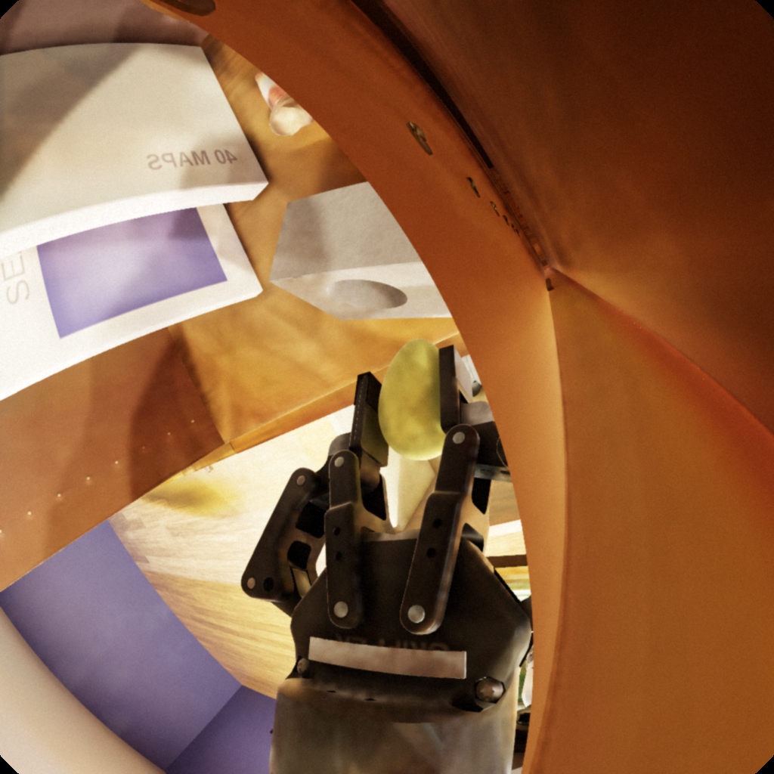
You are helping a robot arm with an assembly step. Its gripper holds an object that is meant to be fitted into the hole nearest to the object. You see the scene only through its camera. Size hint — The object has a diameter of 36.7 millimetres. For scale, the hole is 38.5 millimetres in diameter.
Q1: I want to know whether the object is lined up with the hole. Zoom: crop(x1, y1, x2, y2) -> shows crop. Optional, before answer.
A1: crop(250, 160, 600, 510)
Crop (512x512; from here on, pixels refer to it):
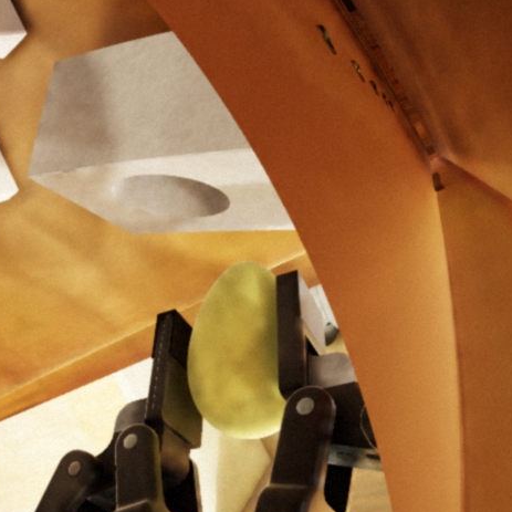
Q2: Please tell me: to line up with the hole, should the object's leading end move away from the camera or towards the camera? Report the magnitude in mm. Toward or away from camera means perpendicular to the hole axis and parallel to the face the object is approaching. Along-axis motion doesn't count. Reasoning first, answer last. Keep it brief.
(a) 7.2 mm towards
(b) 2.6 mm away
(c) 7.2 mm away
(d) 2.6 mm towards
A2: Leading end at (246, 262), hole at (170, 198)
Gap along the axis ≈ 19.1 mm
Pushed straight in, it lands at (252, 204)
Its miss has a component of 2.8 px towards the camera
Scale that way ≈ 1.07 px/mm
Offset = 2.8 / 1.07 = 2.6 mm
Final answer: b
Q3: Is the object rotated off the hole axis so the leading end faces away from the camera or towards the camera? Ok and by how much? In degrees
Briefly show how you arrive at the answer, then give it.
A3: If it were straight, the object would be seen about 76° from end-on
It's seen about 73° from end-on
Its back end leans 76 - 73 = 3° towards the camera, so its leading end points away from the camera
Final answer: 3° away
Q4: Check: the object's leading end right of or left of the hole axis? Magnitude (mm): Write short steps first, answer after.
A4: Leading end at (246, 262), hole at (170, 198)
Gap along the axis ≈ 19.1 mm
Pushed straight in, it lands at (252, 204)
Its miss has a component of 82.0 px right
Scale that way ≈ 3.13 px/mm
Offset = 82.0 / 3.13 = 26.2 mm
Final answer: 26.2 mm right
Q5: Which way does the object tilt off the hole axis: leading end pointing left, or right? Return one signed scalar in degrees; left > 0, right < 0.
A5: 7
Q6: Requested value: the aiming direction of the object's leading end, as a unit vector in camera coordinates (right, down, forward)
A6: [-0.01, -0.99, 0.16]
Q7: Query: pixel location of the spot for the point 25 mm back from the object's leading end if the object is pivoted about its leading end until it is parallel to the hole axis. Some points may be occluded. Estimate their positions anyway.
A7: (238, 342)
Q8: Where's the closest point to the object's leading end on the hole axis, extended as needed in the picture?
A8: (163, 254)
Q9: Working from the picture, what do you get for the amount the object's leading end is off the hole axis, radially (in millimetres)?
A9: 26.3
